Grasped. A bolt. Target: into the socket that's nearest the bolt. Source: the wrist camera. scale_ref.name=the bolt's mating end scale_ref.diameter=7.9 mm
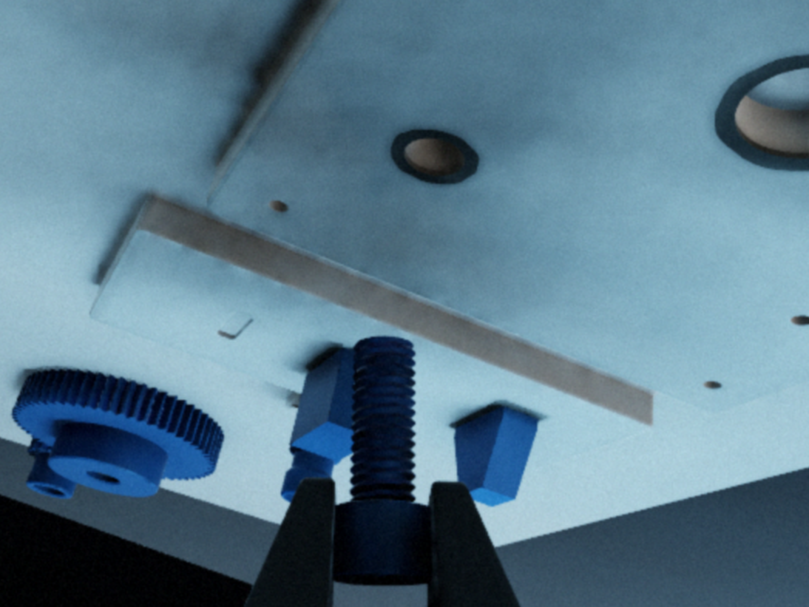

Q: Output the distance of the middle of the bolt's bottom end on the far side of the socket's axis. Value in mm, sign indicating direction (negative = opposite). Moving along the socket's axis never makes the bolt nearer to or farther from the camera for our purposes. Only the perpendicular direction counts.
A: 2

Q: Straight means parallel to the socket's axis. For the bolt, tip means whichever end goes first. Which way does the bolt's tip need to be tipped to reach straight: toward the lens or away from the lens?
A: Away from the lens, by 5°.

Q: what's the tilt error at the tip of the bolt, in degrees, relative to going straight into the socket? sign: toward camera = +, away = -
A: +5°

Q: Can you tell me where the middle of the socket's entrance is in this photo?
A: (434, 157)

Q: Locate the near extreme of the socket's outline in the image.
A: (438, 139)

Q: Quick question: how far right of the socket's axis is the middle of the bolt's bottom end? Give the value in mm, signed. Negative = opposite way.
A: -2

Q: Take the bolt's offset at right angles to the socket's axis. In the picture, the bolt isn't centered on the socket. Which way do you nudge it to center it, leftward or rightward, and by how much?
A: Rightward, 2 mm

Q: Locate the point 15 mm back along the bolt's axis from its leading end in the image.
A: (382, 465)

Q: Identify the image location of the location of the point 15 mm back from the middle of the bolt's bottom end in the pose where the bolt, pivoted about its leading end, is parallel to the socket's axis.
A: (361, 460)

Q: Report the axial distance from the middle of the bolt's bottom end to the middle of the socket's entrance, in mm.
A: 29

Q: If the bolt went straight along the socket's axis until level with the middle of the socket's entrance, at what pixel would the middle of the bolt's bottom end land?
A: (420, 163)

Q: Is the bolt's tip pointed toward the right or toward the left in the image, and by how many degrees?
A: Toward the left, 10°

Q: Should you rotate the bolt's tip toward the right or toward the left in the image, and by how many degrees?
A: Toward the right, 10°

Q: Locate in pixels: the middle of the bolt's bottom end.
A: (384, 346)
